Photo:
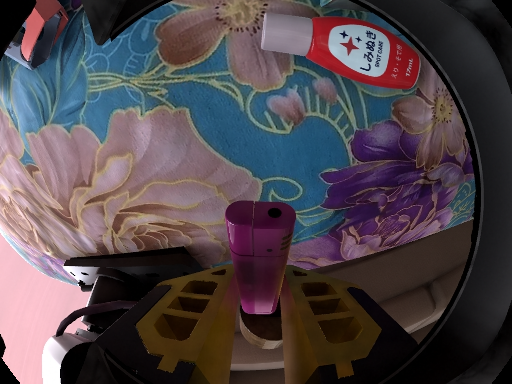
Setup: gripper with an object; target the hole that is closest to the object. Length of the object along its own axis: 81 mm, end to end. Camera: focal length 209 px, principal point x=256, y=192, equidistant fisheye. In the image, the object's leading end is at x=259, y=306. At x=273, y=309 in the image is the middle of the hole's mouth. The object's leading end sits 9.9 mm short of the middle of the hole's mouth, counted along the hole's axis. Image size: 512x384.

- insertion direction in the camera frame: [-0.06, 0.78, 0.62]
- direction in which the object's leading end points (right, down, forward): [0.01, 0.76, 0.65]
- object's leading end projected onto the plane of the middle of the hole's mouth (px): x=258, y=311
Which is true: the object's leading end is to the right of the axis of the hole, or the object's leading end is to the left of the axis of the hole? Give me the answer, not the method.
left
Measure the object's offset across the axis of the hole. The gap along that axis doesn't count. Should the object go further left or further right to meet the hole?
right
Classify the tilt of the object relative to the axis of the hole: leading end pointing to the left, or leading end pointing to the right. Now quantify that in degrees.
right, 3 degrees
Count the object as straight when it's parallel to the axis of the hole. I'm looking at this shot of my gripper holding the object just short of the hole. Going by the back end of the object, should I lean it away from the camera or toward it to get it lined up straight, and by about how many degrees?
Away from the camera, 3°
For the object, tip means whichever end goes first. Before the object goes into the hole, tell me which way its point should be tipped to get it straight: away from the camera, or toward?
Toward
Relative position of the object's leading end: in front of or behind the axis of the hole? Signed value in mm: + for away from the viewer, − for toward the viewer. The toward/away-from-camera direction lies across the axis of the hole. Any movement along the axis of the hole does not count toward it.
-4.7
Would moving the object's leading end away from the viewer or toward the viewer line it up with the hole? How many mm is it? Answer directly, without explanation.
away, 4.7 mm
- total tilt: 4 degrees
